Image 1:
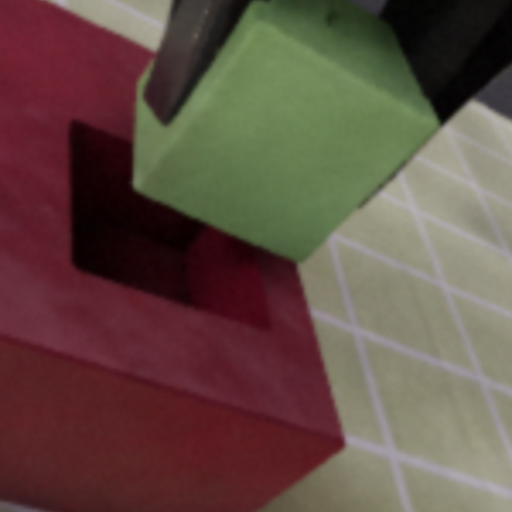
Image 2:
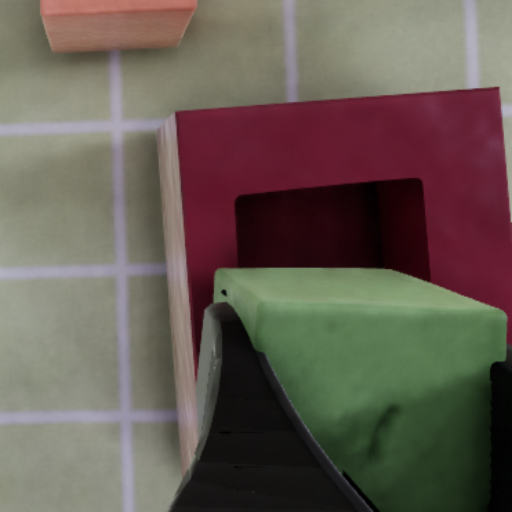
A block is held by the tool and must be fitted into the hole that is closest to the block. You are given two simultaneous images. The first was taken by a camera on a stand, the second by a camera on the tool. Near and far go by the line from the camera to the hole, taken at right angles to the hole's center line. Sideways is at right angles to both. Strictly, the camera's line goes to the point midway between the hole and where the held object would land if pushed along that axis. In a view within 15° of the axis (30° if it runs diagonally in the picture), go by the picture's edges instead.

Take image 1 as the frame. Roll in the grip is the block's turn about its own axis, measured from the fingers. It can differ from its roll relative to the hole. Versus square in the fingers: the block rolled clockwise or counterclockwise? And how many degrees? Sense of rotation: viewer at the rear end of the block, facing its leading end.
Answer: Clockwise, 1°

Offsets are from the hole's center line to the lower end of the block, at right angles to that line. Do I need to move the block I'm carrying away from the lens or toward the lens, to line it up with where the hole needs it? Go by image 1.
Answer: I need to move it toward the lens.

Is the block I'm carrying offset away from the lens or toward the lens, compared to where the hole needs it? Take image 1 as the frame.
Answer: It's offset away from the lens.

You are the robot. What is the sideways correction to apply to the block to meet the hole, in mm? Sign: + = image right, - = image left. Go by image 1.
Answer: -0.7 mm

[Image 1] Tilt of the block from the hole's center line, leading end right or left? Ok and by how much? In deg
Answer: 0°

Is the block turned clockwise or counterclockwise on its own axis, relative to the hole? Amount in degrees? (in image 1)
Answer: Clockwise, 6°

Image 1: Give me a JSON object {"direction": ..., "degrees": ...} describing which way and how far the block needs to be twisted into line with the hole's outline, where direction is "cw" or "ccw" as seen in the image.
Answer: {"direction": "ccw", "degrees": 6}
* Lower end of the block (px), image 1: (216, 169)
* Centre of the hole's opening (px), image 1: (168, 222)
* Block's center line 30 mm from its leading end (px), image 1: (320, 44)
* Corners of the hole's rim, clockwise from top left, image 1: (68, 115), (241, 188), (276, 339), (71, 266)
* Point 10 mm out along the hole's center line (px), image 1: (200, 183)
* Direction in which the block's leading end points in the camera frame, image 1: [-0.48, 0.63, 0.61]
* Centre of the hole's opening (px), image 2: (333, 277)
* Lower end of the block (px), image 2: (301, 355)
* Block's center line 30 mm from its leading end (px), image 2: (368, 408)
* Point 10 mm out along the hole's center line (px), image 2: (353, 284)
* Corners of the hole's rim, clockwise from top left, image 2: (231, 190), (422, 177), (437, 365), (245, 376)
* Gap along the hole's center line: 4.8 mm
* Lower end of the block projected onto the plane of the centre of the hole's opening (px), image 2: (293, 349)
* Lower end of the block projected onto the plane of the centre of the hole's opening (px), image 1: (202, 187)

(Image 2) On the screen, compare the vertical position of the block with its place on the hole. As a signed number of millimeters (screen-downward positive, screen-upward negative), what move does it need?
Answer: -16.7 mm
